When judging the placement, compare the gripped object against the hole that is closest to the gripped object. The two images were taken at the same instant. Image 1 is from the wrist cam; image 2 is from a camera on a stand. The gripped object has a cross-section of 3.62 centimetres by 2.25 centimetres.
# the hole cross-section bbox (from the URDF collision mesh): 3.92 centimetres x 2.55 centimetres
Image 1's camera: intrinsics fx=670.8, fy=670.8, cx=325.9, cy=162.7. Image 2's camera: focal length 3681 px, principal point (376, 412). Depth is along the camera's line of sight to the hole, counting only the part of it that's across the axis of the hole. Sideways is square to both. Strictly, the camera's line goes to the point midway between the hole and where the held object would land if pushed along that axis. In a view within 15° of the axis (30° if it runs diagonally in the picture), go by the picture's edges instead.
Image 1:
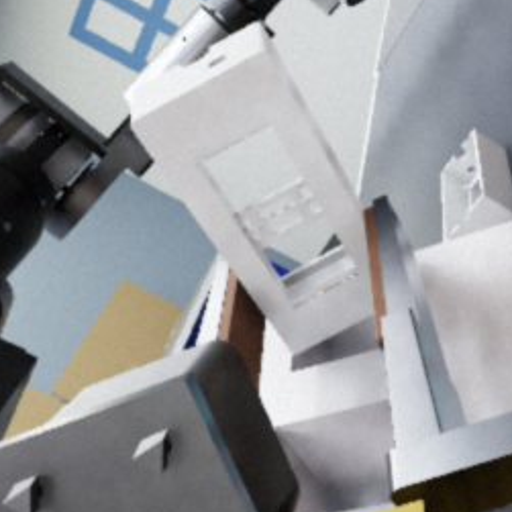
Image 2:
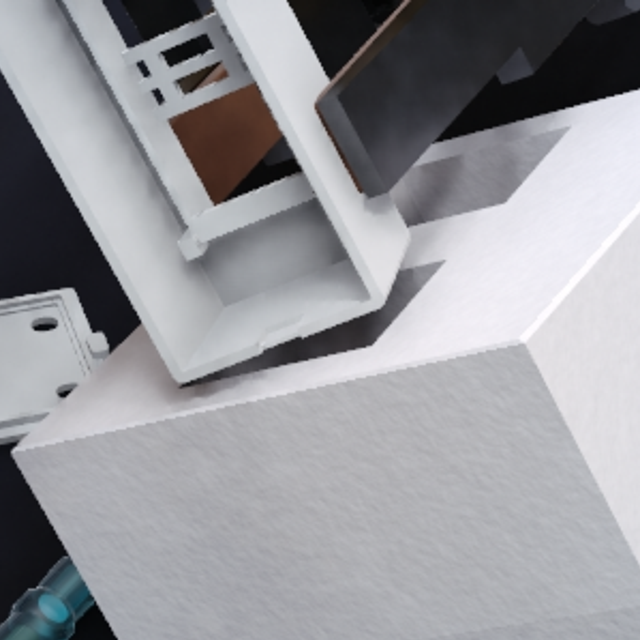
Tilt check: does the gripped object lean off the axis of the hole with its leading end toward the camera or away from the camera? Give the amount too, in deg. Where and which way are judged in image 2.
toward, 1°

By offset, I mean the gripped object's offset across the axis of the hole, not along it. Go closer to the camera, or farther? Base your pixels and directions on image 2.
Farther.

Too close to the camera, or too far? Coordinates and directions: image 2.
Too close.
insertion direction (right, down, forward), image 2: [0.45, 0.83, 0.32]
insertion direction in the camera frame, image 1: [0.45, 0.77, 0.44]
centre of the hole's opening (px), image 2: (315, 323)
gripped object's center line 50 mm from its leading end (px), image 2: (141, 20)
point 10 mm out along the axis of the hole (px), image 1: (337, 295)
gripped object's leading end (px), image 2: (300, 313)
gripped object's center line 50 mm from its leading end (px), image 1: (254, 163)
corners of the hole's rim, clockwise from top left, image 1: (298, 306), (419, 269), (421, 337), (285, 373)
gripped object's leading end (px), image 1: (341, 302)
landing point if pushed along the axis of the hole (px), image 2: (312, 335)
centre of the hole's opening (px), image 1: (353, 320)

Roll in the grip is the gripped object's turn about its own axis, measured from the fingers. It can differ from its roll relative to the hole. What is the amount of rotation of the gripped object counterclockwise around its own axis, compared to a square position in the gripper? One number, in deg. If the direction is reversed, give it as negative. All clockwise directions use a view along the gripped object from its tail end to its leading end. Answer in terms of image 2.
+11
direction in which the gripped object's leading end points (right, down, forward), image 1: [0.44, 0.78, 0.45]

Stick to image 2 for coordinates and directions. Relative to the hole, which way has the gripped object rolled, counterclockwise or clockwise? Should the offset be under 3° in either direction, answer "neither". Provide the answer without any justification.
counterclockwise
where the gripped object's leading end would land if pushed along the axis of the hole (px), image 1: (347, 312)

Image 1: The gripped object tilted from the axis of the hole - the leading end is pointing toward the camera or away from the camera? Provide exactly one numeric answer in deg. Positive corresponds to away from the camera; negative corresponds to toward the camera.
+1
